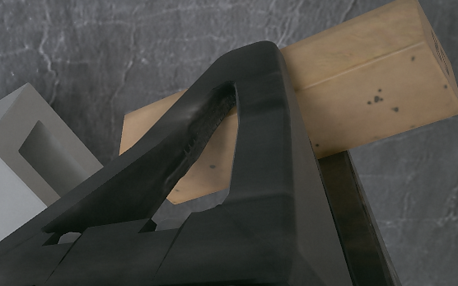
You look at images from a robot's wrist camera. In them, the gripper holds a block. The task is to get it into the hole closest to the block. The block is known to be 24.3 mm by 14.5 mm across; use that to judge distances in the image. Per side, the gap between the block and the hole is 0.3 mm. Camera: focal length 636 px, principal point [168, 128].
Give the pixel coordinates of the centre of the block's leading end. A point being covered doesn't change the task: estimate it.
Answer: [149, 160]
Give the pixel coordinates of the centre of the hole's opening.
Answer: [58, 167]
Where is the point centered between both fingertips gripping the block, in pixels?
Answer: [279, 104]
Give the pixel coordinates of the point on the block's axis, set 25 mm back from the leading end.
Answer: [230, 130]
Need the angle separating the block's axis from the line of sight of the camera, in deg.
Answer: 57.9
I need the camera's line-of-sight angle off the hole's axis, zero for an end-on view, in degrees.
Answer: 51.1
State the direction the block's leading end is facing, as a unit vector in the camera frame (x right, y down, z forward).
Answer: [-0.81, 0.32, 0.49]
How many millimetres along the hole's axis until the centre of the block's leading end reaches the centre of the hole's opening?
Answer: 25 mm
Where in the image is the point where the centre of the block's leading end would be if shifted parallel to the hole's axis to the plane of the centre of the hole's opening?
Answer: [80, 193]
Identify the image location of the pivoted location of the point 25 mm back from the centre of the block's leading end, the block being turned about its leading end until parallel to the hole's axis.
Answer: [228, 123]
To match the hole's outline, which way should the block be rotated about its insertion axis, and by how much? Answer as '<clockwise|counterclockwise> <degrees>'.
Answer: clockwise 17.4
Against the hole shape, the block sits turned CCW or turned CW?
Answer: CCW
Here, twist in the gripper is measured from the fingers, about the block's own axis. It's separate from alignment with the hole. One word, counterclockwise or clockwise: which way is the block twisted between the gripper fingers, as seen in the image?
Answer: counterclockwise
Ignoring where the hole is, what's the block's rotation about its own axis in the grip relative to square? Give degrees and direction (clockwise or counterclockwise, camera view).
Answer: 8.2° counterclockwise
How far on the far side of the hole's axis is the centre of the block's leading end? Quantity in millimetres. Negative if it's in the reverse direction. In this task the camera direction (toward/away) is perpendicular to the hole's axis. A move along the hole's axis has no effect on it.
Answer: 3
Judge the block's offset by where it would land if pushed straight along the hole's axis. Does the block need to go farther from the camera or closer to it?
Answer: Closer to the camera, by 3 mm.
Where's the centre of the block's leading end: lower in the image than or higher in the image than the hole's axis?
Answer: lower
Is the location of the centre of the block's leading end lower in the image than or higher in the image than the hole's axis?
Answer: lower
